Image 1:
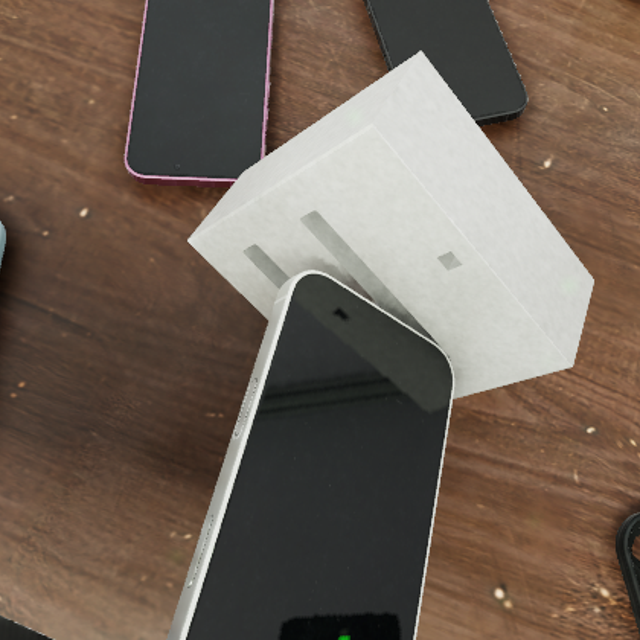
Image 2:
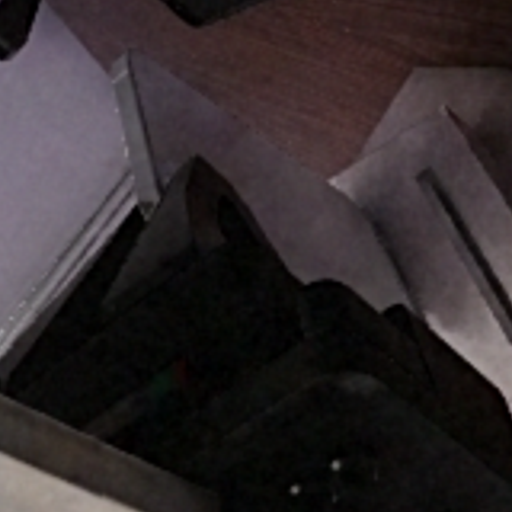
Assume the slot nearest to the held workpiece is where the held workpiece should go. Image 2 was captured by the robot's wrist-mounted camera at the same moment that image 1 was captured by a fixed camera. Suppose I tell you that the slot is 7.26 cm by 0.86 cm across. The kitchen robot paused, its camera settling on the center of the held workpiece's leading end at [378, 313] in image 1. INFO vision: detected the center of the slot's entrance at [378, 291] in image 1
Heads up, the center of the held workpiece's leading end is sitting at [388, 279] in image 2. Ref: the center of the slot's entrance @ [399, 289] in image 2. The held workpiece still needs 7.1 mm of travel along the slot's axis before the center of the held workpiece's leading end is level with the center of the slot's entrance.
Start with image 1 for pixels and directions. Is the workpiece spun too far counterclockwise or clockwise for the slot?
Counterclockwise
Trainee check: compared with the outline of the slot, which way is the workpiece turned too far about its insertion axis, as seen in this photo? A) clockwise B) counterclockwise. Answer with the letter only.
B
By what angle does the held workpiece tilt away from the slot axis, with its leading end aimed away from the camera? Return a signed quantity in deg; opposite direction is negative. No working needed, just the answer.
-7
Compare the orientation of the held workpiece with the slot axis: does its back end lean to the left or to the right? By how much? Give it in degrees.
right, 12°
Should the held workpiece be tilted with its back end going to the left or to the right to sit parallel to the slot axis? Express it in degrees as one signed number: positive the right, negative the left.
-12
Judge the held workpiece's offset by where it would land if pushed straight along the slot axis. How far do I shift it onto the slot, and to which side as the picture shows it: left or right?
3.5 mm to the left
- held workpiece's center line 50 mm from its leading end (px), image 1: [347, 449]
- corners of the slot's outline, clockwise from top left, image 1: [298, 218], [315, 209], [451, 357], [433, 363]
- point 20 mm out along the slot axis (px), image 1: [356, 332]
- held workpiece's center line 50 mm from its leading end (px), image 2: [321, 238]
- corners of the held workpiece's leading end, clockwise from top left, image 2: [352, 226], [366, 215], [430, 341], [413, 352]
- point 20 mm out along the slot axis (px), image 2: [380, 286]
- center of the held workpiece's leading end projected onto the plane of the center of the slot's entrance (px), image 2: [394, 280]
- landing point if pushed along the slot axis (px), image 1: [385, 299]
